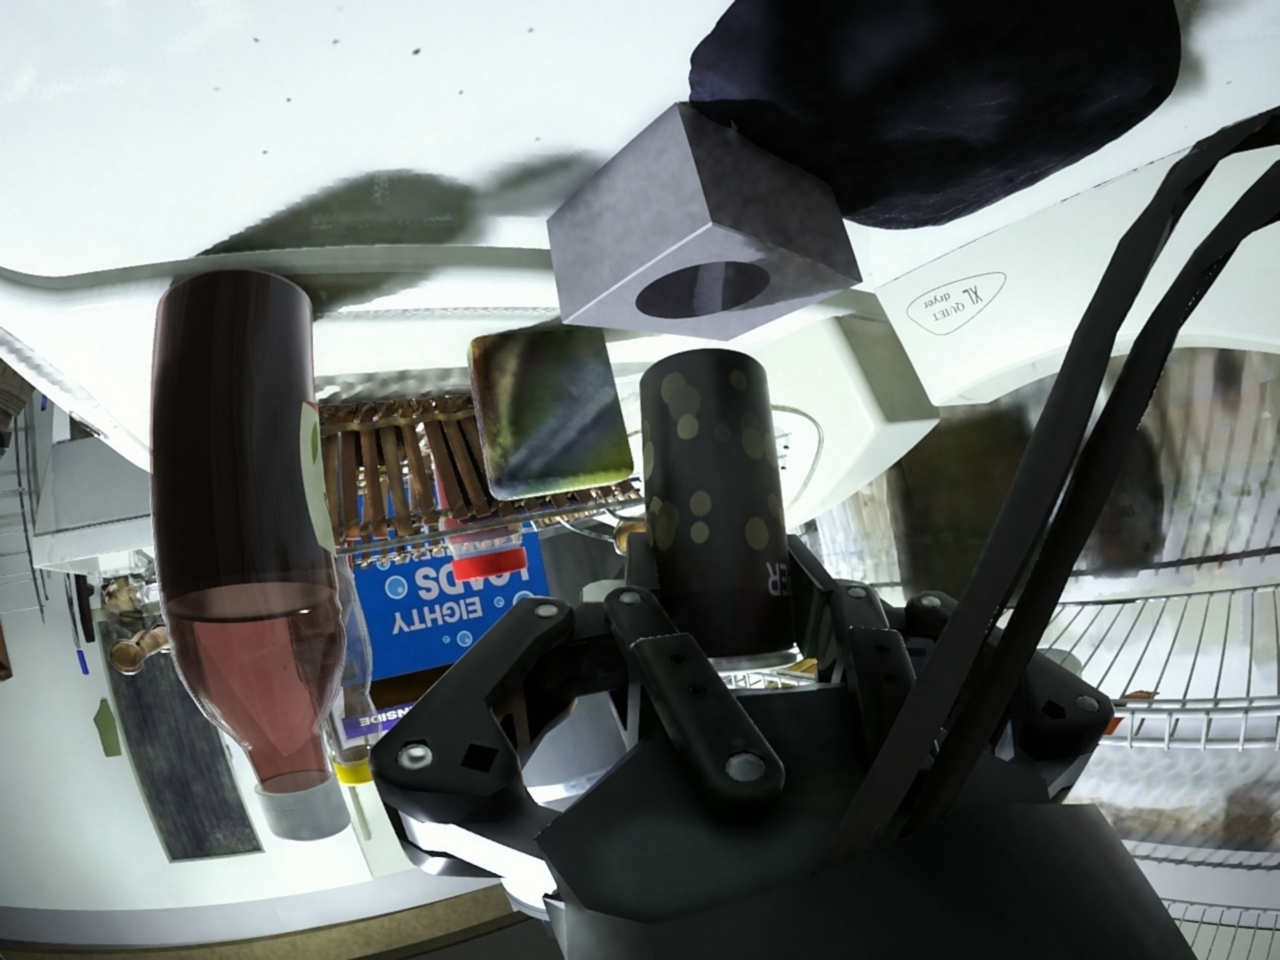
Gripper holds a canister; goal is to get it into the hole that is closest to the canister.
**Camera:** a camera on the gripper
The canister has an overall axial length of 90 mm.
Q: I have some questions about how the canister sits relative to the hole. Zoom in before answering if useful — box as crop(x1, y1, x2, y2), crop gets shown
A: crop(330, 170, 990, 830)
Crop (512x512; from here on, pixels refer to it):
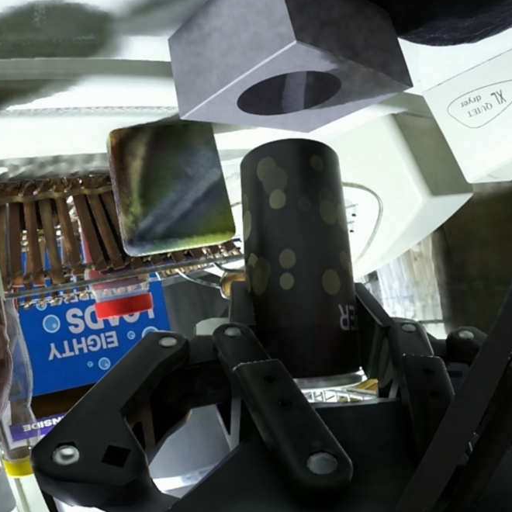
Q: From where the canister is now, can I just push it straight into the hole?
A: Not yet. Swing the canister's back end 5° right and 13° away from the camera, pivoting on its leading end. Move the canister 6 mm right. Then slide it straight in.
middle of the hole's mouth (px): (289, 95)
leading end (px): (288, 159)
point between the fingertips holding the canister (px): (295, 300)
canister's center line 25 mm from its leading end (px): (295, 216)
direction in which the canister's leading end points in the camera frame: [-0.06, -0.96, 0.28]
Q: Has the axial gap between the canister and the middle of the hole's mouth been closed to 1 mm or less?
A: no
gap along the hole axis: 28 mm
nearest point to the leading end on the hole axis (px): (303, 156)
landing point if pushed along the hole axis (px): (274, 98)
